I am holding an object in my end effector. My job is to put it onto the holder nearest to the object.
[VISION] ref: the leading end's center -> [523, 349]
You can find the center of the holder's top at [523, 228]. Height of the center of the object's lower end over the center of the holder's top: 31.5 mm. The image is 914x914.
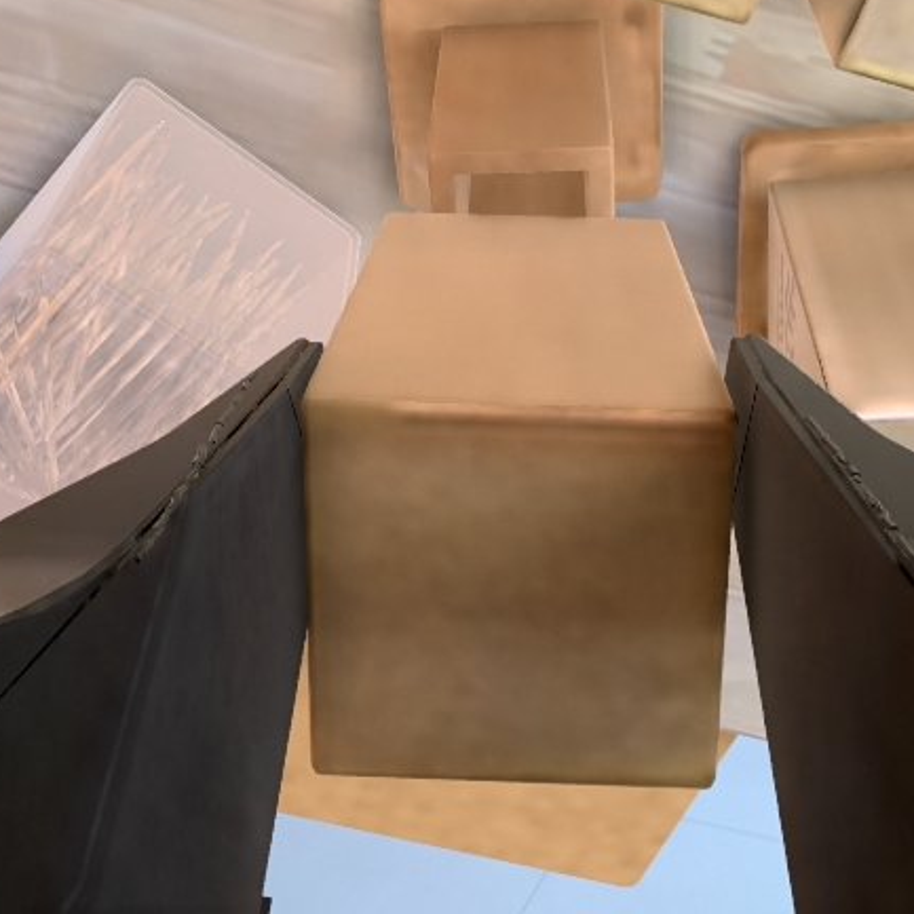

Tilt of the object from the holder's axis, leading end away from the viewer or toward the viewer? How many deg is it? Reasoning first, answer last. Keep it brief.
If it were straight, the object would be seen about 38° from end-on
It's seen about 19° from end-on
Its rear end leans 38 - 19 = 19° toward the viewer, so its leading end points away from the viewer
Final answer: 19° away
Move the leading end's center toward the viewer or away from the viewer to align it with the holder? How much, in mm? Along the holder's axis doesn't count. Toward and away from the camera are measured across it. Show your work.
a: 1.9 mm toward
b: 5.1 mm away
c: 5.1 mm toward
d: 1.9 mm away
Leading end at [523, 349], holder at [523, 228]
Gap along the axis ≈ 31.5 mm
Pushed straight on, it lands at [524, 237]
Its miss has a component of 9.4 px away from the viewer
Scale that way ≈ 4.88 px/mm
Offset = 9.4 / 4.88 = 1.9 mm
Final answer: a
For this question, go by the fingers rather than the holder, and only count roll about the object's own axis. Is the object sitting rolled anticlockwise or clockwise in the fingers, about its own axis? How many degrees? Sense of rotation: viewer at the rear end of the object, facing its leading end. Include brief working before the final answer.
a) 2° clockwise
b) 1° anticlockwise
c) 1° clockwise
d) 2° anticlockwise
Across its leading end, its midline runs from [385, 346] to [661, 352]
Square in the fingers, that would run from [385, 350] to [661, 347]
So it's rolled about 2° clockwise
Final answer: a
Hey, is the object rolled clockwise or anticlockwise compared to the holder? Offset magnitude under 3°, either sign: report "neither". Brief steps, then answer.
Across its leading end, its midline runs from [385, 346] to [661, 352]
Matched to the holder, that would run from [385, 354] to [661, 343]
So it's rolled about 4° clockwise
Final answer: Clockwise
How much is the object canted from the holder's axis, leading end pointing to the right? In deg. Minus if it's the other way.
0
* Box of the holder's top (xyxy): [423, 145, 617, 305]
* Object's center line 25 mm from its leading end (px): [521, 409]
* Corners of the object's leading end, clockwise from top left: [384, 211], [667, 217], [655, 480], [386, 474]
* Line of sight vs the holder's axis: 33°
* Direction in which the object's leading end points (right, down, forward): [0.02, -0.25, 0.97]
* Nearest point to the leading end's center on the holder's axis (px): [522, 339]
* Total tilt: 19°
